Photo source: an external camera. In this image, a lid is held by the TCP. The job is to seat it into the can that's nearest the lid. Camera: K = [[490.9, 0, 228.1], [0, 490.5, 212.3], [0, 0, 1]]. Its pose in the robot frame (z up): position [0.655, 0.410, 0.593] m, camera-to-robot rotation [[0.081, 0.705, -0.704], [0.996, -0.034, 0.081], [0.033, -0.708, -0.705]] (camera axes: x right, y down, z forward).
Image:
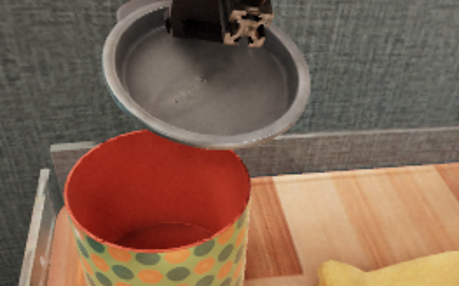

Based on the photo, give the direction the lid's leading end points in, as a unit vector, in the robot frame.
[-0.24, -0.12, -0.96]

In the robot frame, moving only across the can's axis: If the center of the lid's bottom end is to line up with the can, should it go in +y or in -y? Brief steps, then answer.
Move right ≈ -17.3 mm, along [-0.01, 1.00, 0.00]
Move away from the camera ≈ -16.0 mm, along [-1.00, -0.01, 0.00]
y: -17.3 × 1.0 + -16.0 × -0.01 = -17.1 mm
Answer: -y

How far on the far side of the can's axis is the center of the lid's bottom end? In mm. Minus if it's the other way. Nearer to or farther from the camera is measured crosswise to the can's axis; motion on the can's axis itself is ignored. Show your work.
Leading end at (206, 79), can at (159, 182)
Gap along the axis ≈ 29.7 mm
Pushed straight in, it lands at (206, 151)
Its miss has a component of 28.7 px away from the camera
Scale that way ≈ 1.79 px/mm
Offset = 28.7 / 1.79 = 16.0 mm
Answer: 16.0

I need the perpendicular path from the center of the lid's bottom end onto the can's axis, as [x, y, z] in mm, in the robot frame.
[16.2, -17.1, 0.0]

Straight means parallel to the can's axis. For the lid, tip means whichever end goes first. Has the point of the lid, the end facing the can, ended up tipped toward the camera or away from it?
Away from it

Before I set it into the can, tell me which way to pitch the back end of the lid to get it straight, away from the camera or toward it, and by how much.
Away from the camera by 14°

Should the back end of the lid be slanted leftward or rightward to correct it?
It should be slanted leftward.

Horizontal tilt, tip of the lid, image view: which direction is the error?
Left

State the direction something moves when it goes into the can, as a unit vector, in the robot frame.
[0.00, 0.00, -1.00]

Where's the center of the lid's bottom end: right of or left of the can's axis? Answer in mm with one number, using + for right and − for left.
17.3

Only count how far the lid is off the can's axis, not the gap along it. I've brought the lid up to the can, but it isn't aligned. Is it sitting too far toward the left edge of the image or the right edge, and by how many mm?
The right edge, 17.3 mm
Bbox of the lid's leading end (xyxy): [120, 23, 289, 146]
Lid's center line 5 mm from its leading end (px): (208, 67)
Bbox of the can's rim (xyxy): [66, 129, 248, 249]
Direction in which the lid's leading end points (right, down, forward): [-0.17, 0.52, 0.84]
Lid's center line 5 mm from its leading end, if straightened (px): (206, 65)
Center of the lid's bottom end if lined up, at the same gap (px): (152, 107)
